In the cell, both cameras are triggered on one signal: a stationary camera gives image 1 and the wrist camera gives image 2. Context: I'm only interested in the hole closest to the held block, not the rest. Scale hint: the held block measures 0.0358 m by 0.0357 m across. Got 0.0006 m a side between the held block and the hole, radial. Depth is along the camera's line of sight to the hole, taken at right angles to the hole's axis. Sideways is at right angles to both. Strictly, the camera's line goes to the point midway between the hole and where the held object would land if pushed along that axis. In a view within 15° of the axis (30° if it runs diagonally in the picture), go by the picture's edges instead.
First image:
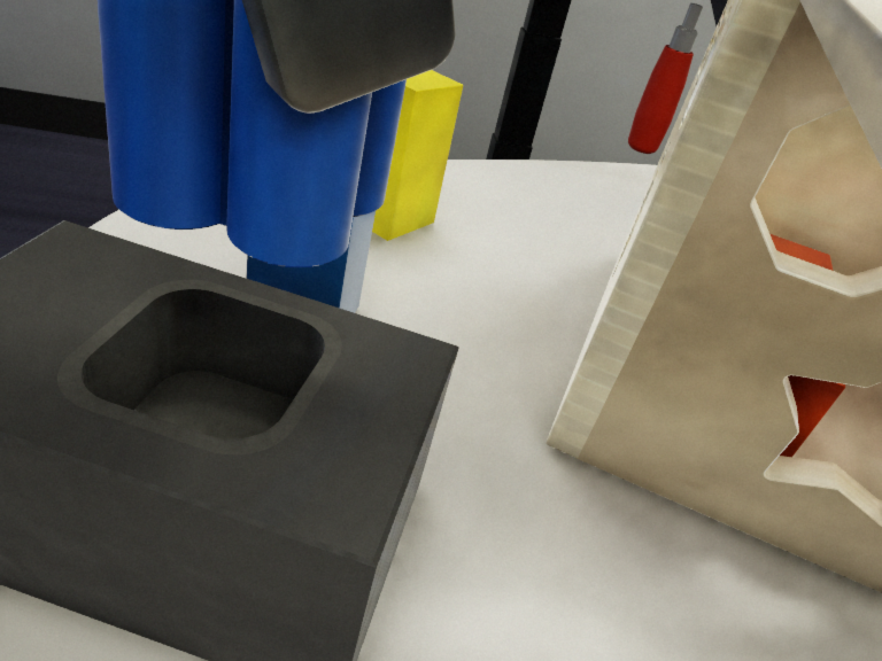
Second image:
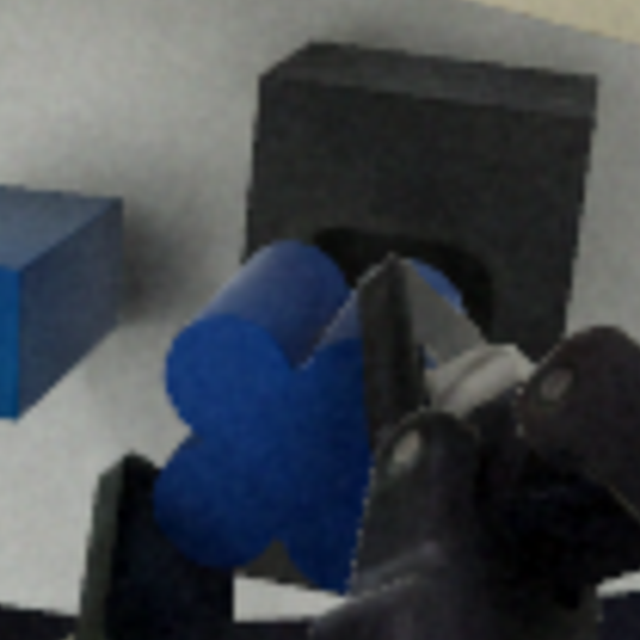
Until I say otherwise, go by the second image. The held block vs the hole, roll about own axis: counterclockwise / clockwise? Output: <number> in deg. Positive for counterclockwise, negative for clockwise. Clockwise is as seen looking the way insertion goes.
0

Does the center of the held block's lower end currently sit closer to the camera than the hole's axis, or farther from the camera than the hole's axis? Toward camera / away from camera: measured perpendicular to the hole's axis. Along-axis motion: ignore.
closer

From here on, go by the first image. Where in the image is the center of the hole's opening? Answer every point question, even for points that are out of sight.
(212, 355)

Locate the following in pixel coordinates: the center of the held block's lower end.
(260, 197)

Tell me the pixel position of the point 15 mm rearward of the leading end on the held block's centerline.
(265, 105)

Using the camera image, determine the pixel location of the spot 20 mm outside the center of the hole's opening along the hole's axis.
(212, 267)

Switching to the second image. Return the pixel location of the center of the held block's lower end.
(343, 361)

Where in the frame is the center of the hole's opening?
(383, 335)

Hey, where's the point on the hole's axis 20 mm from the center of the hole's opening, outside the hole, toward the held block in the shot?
(365, 373)

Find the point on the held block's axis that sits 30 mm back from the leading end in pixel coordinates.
(302, 432)

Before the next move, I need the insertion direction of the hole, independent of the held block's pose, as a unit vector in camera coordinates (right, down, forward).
[0.21, -0.19, 0.96]

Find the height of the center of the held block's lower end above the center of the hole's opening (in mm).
35.4 mm

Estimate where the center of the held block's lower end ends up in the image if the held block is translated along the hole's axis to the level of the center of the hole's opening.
(379, 295)

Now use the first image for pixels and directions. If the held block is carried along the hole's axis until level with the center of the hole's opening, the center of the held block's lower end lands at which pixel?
(251, 362)
